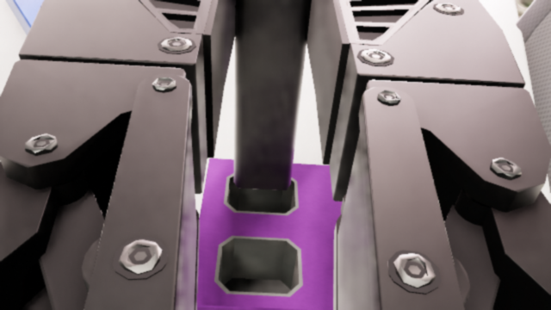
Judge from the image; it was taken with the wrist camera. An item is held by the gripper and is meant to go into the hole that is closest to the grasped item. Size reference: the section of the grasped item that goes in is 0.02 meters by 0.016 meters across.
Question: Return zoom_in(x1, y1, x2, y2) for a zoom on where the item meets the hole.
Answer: zoom_in(160, 0, 420, 260)
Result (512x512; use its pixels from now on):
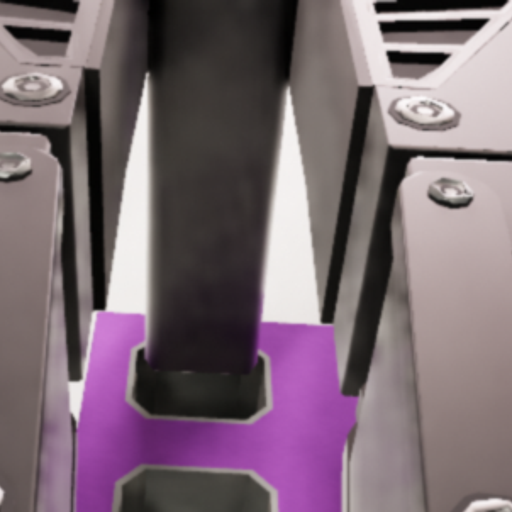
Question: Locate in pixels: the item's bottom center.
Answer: (201, 354)
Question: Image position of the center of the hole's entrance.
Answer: (200, 377)
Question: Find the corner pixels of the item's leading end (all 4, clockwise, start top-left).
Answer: (157, 329), (246, 333), (247, 380), (152, 376)
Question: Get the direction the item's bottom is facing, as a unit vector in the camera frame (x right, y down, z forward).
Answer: [-0.06, 0.78, 0.63]
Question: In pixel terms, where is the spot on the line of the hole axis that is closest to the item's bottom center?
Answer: (200, 371)
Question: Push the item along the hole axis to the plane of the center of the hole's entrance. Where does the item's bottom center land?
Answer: (200, 360)
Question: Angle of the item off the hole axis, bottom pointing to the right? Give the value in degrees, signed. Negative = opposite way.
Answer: 1.0
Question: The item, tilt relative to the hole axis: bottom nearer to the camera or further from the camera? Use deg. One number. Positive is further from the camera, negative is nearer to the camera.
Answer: -0.2
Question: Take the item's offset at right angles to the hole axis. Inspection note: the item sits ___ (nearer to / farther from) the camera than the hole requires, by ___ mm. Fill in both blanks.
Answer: Farther from, 4.7 mm
